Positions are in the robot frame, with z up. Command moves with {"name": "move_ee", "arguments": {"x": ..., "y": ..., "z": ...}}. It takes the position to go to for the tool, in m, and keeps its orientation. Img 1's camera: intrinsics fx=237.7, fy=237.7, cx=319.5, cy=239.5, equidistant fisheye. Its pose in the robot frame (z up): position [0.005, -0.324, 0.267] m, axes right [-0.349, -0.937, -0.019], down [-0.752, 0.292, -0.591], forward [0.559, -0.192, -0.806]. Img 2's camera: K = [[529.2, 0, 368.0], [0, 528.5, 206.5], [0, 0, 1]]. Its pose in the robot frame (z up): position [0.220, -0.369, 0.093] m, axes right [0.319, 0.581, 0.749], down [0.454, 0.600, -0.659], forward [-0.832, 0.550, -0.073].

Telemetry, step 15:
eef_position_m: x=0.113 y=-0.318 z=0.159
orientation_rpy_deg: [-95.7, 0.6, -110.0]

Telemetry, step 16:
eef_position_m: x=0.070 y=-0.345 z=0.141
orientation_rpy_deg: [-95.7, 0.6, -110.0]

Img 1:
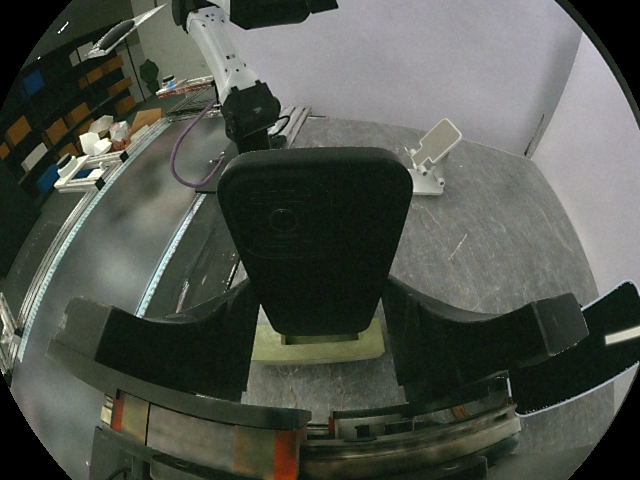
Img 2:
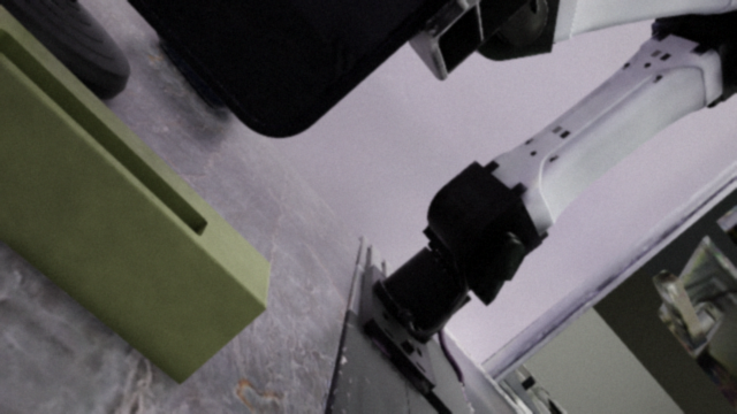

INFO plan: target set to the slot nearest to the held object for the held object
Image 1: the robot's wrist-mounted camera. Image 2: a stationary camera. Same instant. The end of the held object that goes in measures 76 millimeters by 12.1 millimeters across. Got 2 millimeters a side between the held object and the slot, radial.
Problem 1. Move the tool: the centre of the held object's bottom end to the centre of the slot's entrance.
{"name": "move_ee", "arguments": {"x": 0.073, "y": -0.346, "z": 0.108}}

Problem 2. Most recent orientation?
[-95.7, 0.6, -110.0]

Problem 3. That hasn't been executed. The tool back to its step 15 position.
{"name": "move_ee", "arguments": {"x": 0.113, "y": -0.318, "z": 0.159}}
